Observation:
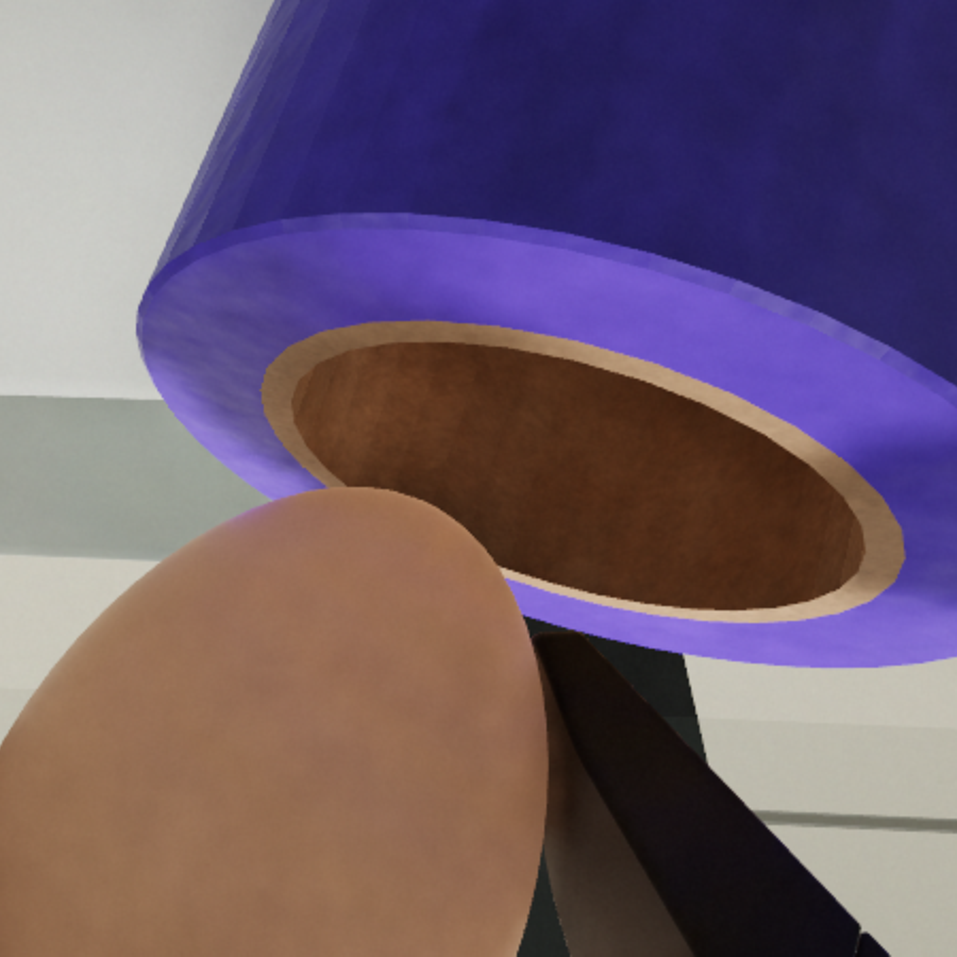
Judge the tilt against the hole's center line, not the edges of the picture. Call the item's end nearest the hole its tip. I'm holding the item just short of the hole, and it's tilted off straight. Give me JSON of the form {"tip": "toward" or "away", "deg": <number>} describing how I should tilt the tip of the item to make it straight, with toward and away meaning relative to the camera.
{"tip": "away", "deg": 9.0}

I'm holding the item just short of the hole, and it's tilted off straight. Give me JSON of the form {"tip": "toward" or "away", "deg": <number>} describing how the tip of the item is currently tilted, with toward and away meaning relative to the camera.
{"tip": "toward", "deg": 9.0}

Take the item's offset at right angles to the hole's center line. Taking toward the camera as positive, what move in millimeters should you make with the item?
2.0 mm

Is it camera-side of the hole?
No.

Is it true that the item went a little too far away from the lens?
Yes

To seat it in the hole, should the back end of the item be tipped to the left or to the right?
right

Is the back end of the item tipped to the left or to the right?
left

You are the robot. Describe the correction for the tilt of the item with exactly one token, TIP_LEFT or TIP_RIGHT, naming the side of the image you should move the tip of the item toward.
TIP_LEFT

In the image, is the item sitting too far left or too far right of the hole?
Left
